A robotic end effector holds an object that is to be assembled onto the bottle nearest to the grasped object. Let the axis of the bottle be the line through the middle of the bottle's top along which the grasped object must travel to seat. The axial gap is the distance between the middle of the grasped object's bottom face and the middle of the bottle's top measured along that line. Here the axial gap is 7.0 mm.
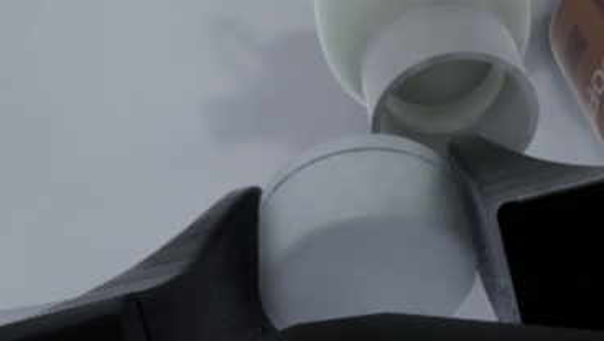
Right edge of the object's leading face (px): [458, 189]

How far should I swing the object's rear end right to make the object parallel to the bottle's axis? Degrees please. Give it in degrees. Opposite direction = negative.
-1
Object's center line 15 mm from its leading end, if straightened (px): [366, 273]

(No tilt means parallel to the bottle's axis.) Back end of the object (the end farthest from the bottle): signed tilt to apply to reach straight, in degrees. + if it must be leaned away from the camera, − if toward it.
-4°

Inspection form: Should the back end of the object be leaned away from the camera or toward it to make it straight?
The back end should be leaned 4° toward the camera.
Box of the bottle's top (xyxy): [370, 51, 539, 188]
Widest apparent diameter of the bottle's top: 172 px
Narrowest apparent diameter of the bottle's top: 133 px
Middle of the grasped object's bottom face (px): [360, 209]
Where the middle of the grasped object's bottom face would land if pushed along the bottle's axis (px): [357, 183]
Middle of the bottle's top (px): [455, 123]
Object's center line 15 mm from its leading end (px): [368, 276]

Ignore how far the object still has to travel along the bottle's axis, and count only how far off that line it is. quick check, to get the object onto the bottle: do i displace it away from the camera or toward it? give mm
toward the camera, 10.4 mm
